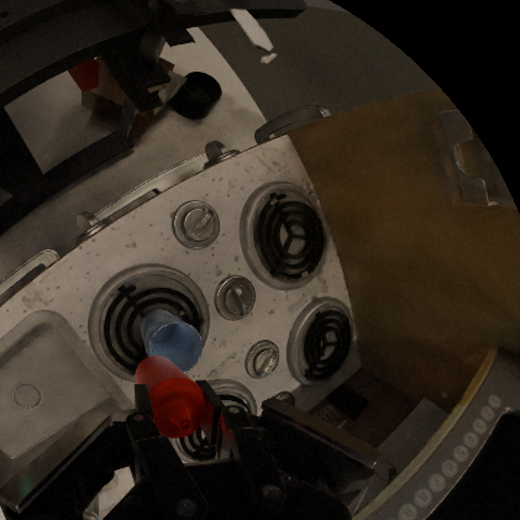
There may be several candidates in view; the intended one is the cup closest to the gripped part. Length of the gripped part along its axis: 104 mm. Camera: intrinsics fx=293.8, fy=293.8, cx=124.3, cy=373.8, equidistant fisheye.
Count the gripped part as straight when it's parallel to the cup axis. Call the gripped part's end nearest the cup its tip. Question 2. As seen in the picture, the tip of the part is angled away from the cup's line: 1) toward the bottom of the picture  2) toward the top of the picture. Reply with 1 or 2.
1
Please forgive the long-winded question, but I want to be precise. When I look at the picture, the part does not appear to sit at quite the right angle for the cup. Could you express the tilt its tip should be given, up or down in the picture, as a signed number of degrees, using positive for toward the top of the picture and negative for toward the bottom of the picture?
+13°
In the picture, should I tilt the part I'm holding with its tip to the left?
Yes
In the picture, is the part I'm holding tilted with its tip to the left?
No
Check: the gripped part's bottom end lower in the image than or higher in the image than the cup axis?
Lower
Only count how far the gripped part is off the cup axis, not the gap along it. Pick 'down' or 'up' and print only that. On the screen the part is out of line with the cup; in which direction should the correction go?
up
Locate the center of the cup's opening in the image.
(175,350)
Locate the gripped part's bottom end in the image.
(155,375)
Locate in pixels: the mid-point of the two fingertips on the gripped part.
(170,394)
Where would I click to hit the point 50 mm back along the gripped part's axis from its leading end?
(166,392)
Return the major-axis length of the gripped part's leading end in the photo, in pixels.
42 px
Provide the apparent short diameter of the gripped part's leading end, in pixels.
40 px
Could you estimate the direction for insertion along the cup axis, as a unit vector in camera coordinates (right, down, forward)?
[-0.14, -0.42, 0.90]
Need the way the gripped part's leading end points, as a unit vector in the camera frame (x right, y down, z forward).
[-0.03, -0.21, 0.98]
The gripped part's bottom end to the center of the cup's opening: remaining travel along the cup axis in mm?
14.2 mm
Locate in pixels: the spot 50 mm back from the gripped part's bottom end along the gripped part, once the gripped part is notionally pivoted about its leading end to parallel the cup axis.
(173,408)
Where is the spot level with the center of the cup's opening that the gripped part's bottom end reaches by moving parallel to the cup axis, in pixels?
(151,368)
